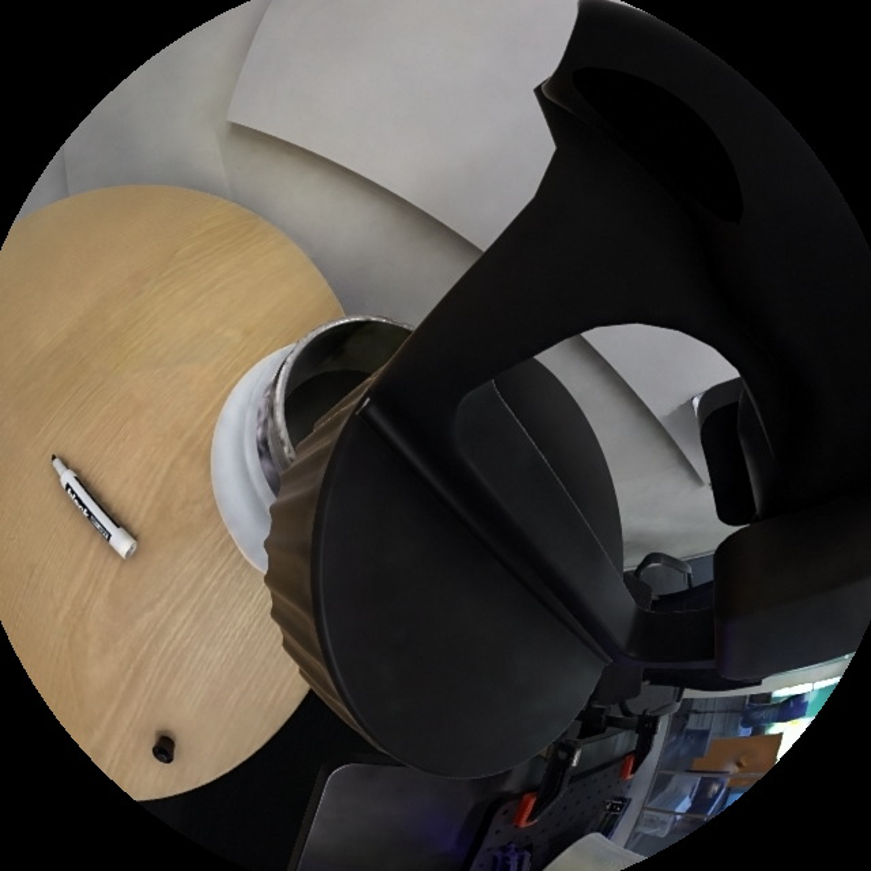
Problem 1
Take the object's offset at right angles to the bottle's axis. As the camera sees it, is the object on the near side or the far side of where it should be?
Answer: the near side
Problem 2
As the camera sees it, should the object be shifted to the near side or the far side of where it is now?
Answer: the far side
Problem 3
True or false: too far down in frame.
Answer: True
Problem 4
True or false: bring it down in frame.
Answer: False
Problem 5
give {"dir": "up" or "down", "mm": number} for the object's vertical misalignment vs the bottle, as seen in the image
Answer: {"dir": "down", "mm": 32.1}
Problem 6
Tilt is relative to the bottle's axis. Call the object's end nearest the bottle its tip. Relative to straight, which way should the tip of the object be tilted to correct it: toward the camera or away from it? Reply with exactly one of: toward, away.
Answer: away
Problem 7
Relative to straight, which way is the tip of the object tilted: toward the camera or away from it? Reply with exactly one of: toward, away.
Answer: toward
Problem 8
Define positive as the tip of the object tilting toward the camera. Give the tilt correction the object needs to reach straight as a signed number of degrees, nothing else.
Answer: -4
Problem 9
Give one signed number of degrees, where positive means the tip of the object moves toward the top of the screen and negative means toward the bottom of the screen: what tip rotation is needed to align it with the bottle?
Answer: -7
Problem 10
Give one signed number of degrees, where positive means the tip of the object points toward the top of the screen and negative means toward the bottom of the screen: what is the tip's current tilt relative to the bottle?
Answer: 7
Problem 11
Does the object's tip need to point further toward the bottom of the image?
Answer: Yes
